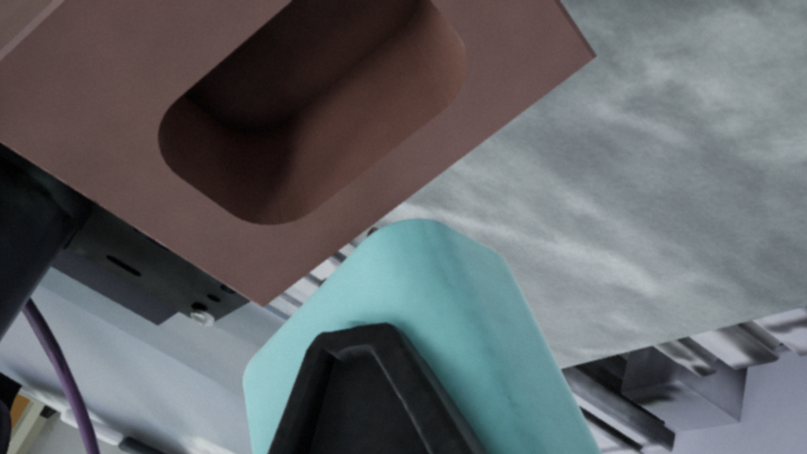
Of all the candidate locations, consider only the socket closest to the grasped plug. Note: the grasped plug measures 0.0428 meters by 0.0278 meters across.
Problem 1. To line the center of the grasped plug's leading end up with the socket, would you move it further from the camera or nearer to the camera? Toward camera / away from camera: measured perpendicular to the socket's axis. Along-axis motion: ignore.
Nearer

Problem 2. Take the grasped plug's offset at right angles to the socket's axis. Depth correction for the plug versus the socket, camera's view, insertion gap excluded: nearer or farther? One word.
nearer

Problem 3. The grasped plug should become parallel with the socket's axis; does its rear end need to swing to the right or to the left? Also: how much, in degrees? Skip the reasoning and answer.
0 degrees

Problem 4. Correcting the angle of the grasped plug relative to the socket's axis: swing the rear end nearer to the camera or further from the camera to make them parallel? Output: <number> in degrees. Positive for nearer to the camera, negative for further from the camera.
0

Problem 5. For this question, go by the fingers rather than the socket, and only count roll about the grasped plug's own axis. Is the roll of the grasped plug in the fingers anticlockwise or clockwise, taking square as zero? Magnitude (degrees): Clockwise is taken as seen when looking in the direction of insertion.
11 degrees anticlockwise

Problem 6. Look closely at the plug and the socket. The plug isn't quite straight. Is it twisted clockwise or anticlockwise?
anticlockwise

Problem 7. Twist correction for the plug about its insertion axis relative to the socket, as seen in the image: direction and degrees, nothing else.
clockwise 12°
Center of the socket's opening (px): (316, 106)
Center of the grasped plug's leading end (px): (355, 258)
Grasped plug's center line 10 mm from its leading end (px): (367, 300)
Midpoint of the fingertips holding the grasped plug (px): (479, 370)
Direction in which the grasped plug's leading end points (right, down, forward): [-0.27, -0.65, 0.71]
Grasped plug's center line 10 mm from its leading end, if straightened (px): (368, 301)
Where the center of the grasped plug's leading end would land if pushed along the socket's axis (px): (351, 248)
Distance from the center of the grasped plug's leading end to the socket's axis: 29.1 mm
